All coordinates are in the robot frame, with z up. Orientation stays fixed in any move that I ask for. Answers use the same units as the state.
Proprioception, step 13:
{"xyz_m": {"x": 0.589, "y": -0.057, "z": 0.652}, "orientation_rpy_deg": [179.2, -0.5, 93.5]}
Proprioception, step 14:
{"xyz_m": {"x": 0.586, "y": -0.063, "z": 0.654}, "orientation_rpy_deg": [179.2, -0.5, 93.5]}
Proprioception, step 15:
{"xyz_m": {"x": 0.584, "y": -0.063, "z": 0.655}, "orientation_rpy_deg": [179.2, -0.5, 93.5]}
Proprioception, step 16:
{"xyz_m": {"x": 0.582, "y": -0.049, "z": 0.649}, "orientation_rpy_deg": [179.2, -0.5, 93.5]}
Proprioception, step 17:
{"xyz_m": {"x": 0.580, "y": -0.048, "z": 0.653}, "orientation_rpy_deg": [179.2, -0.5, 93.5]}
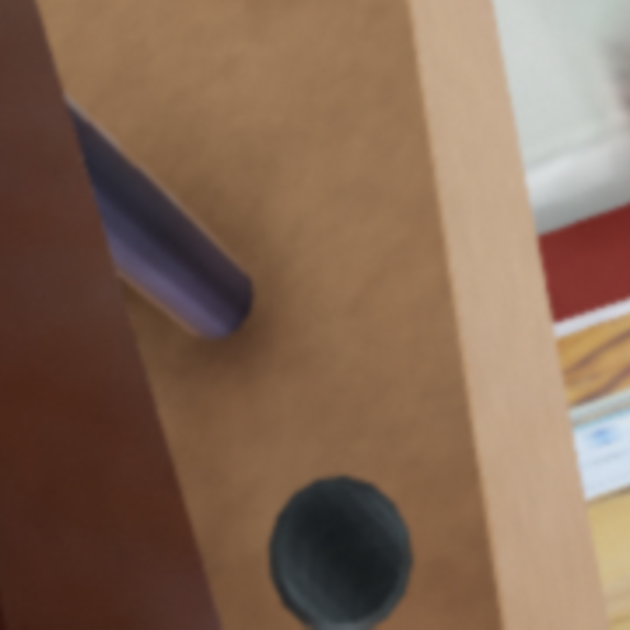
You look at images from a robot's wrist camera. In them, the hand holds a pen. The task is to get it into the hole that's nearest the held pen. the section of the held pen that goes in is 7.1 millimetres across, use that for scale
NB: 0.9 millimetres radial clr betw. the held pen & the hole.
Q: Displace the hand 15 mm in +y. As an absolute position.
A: {"x": 0.580, "y": -0.033, "z": 0.653}
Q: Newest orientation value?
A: [179.2, -0.5, 93.5]
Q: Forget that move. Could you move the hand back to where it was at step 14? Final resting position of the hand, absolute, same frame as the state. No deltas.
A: {"x": 0.586, "y": -0.063, "z": 0.654}
